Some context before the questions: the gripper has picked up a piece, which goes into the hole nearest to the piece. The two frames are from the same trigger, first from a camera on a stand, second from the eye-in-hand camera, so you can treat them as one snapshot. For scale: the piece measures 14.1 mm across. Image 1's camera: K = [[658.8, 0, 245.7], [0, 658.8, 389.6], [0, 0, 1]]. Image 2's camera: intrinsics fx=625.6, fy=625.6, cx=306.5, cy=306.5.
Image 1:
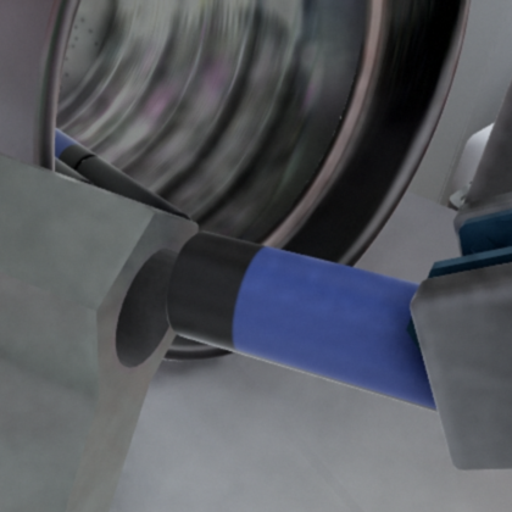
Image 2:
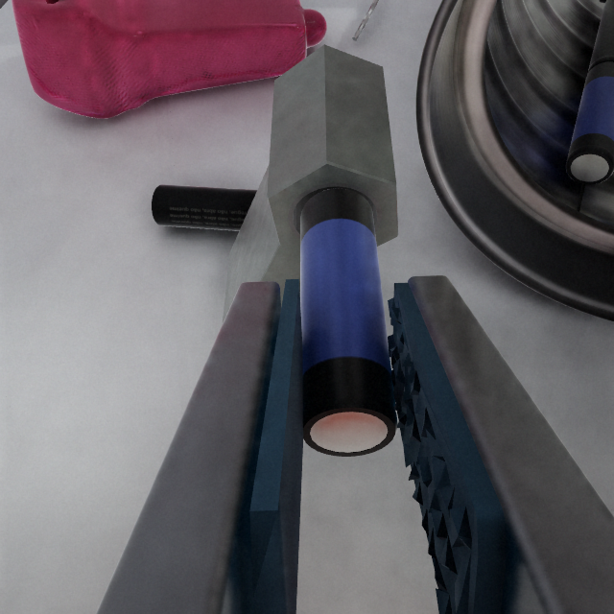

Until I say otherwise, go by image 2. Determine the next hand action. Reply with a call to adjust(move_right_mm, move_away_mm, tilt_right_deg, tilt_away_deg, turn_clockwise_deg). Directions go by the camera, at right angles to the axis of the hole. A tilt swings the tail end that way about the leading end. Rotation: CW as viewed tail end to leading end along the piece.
adjust(-0.4, 5.9, -1, 6, 0)

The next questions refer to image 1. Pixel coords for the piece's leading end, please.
[181, 280]

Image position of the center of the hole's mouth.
[151, 309]

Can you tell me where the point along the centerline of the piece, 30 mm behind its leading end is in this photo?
[401, 340]

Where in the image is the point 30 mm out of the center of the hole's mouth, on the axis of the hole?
[350, 389]

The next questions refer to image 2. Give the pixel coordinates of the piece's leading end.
[336, 211]

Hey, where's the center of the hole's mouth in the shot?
[334, 218]

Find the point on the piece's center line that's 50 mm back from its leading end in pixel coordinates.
[348, 431]

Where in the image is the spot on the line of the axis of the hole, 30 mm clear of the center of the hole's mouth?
[338, 337]

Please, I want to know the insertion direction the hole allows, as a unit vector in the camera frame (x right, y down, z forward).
[0.01, -0.80, 0.60]

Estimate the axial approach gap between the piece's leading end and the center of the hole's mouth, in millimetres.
4 mm

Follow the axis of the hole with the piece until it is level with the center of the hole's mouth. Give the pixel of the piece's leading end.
[336, 197]

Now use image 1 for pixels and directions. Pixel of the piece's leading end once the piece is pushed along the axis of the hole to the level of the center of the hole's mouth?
[155, 270]
